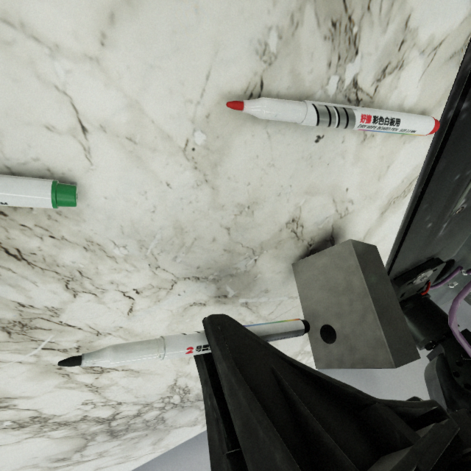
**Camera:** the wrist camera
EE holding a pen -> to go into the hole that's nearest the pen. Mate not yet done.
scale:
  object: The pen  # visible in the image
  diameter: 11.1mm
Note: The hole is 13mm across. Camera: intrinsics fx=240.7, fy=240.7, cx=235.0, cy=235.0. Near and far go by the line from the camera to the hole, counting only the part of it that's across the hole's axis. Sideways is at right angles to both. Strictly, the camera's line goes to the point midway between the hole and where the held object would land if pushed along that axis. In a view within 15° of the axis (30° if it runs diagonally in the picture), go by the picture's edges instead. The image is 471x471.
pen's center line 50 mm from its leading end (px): (249, 334)
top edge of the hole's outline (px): (325, 324)
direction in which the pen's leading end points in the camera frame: [0.80, 0.13, 0.59]
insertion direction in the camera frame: [0.80, 0.15, 0.58]
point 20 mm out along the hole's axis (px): (310, 336)
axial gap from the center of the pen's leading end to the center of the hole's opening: 19 mm
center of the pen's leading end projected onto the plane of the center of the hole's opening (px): (321, 324)
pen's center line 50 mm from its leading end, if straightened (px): (248, 332)

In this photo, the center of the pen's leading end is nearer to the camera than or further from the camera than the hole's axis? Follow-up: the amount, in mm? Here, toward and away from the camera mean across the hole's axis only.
further, 3 mm

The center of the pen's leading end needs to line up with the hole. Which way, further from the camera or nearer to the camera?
nearer

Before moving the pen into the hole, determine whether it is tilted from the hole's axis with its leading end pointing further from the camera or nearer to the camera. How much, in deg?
0°

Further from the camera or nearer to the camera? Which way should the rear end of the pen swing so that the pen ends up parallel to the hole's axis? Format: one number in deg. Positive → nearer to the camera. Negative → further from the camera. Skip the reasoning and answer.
0

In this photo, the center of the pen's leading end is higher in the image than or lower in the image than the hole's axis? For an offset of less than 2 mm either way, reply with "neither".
higher

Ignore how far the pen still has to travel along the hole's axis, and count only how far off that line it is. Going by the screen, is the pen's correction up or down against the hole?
The correction is down on the screen.

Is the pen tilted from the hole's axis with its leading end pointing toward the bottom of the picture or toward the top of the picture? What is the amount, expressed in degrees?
up, 1°
